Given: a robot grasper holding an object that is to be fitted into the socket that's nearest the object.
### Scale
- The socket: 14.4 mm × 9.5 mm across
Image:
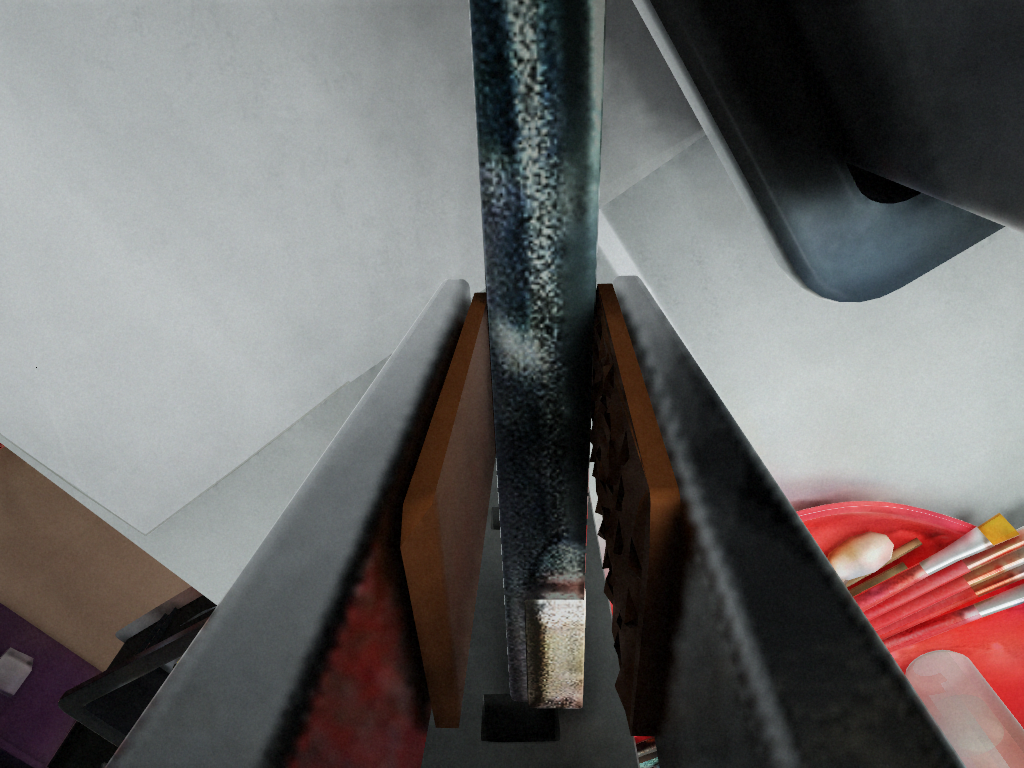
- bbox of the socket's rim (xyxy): [480, 692, 560, 742]
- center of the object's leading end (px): (547, 690)
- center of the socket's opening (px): (520, 716)
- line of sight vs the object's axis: 36°
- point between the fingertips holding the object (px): (541, 367)
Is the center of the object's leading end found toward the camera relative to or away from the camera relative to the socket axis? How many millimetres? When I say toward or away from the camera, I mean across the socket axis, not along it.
away, 4.8 mm
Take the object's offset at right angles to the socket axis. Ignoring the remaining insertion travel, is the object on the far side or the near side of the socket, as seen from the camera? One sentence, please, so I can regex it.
It is on the far side.
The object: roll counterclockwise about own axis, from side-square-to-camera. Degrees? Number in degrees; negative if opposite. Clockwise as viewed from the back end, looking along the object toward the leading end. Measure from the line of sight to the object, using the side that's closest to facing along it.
0
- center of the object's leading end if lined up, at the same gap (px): (520, 714)
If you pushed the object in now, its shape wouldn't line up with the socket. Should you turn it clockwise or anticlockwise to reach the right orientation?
Turn it anticlockwise.
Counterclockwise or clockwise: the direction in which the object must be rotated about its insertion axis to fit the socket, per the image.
counterclockwise
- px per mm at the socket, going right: 5.4
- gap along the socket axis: 0.6 mm
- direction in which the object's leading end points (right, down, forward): [0.03, 0.89, 0.46]
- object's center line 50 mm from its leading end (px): (544, 479)
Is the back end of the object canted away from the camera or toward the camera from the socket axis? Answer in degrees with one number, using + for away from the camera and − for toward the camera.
0
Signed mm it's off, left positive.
-5.3 mm
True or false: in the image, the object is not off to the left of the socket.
True
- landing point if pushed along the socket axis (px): (547, 692)
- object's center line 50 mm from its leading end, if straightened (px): (545, 480)
